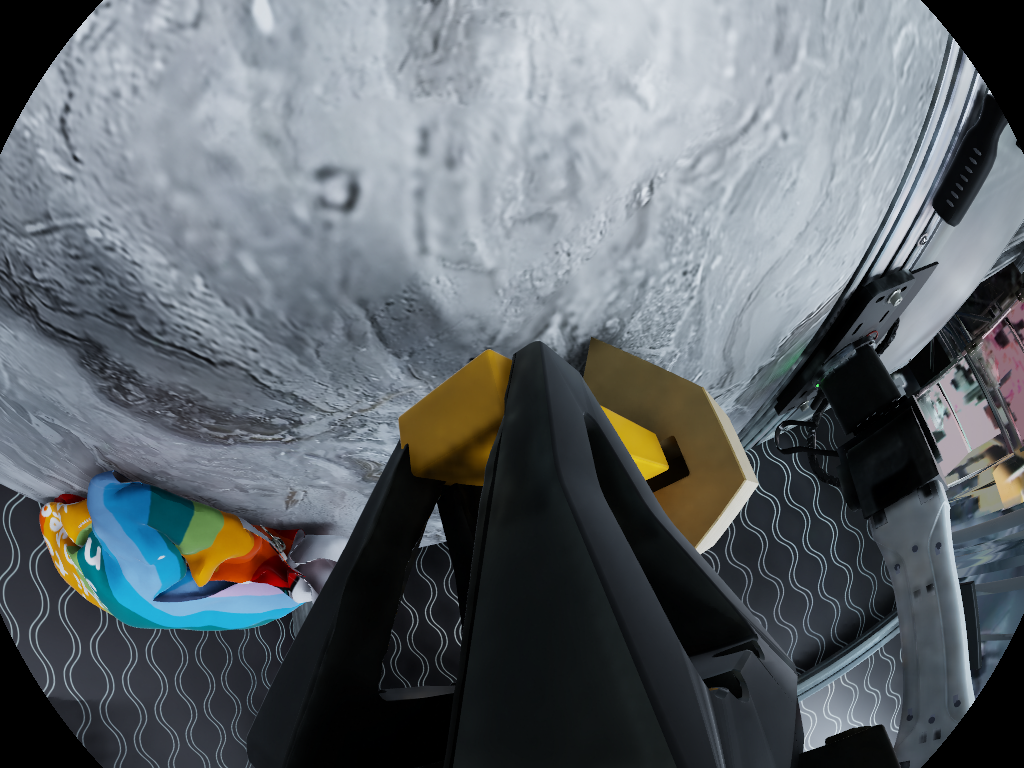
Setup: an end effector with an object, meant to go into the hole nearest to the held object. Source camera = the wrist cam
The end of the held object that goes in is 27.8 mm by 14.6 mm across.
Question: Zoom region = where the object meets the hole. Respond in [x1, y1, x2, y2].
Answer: [480, 350, 840, 710]
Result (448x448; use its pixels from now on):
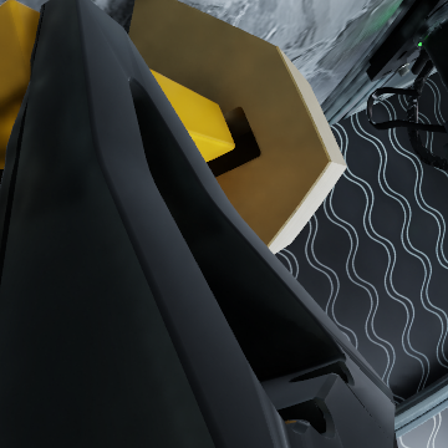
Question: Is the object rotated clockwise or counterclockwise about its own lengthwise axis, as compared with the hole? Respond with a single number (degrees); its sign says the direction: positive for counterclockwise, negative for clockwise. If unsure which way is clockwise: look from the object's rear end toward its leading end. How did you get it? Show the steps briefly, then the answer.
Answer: Across its leading end, its midline runs from (178, 123) to (195, 168)
Matched to the hole, that would run from (178, 123) to (194, 168)
So it's rolled about 0°
Final answer: 0
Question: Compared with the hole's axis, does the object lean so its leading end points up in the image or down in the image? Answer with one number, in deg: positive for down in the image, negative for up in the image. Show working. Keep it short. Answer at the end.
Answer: Leading end at (186, 145)
50 mm back along its center line: (95, 123)
If it were straight, that would be at (92, 127)
The difference has a component of 4.6 px up in the image
At about 4.85 px/mm, that's 4.6 / 4.85 = 0.9 mm
Its rear end leans asin(0.9 / 50) = 1° that way, so its leading end points down in the image
Final answer: 1
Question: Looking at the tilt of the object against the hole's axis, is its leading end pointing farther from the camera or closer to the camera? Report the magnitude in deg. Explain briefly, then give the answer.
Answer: If it were straight, the object would be seen about 23° from end-on
It's seen about 23° from end-on
Its rear end leans 23 - 23 = 0°
Final answer: 0°
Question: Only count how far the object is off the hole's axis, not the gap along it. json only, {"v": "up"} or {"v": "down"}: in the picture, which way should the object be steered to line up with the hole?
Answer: {"v": "down"}
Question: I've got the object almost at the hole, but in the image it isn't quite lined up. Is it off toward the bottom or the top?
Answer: top
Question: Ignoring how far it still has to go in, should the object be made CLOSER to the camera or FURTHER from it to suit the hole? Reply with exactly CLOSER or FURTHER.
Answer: CLOSER
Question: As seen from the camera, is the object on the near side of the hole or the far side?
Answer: far
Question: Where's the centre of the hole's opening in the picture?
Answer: (208, 151)
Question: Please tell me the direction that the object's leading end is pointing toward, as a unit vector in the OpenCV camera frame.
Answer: [0.63, 0.27, 0.73]
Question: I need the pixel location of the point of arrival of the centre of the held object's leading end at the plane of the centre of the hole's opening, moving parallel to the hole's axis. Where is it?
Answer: (188, 146)
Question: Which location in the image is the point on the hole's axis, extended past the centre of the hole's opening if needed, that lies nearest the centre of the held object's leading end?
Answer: (206, 151)
